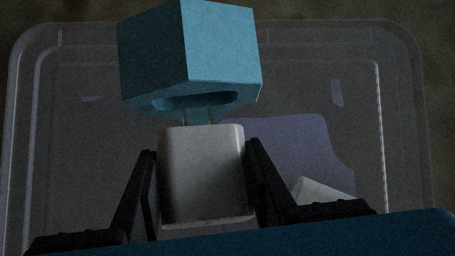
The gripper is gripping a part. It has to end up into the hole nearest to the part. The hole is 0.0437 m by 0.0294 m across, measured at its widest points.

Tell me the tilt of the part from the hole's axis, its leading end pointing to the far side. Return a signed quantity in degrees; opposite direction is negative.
9.1
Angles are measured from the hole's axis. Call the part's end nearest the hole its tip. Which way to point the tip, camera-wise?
Toward the camera.
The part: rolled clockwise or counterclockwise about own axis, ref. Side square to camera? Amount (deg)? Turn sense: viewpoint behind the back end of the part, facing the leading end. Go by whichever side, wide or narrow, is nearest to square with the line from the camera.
Clockwise, 6.5°
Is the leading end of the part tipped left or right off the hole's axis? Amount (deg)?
Right, 0.5°
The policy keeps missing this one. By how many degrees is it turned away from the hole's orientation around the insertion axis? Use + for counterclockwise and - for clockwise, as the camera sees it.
-9.7°
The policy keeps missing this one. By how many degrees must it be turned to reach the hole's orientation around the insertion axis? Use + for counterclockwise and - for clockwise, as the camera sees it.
9.7°
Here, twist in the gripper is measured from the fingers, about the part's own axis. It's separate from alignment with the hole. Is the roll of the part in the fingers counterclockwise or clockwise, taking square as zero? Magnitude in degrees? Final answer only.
Clockwise, 7.9°
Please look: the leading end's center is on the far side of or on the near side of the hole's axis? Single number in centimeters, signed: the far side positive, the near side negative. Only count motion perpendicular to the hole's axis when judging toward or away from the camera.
-0.6
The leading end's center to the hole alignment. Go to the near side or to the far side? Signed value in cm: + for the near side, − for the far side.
-0.6
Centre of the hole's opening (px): x=195, y=101
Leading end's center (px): x=196, y=104
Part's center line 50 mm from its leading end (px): x=206, y=204
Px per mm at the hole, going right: 1.9
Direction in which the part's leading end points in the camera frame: [-0.12, -0.94, 0.31]
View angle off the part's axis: 67.8°
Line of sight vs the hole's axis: 76.5°
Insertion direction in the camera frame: [-0.12, -0.98, 0.16]
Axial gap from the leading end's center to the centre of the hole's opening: 0.3 cm
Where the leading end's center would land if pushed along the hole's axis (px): x=195, y=98
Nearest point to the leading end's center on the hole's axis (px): x=196, y=106
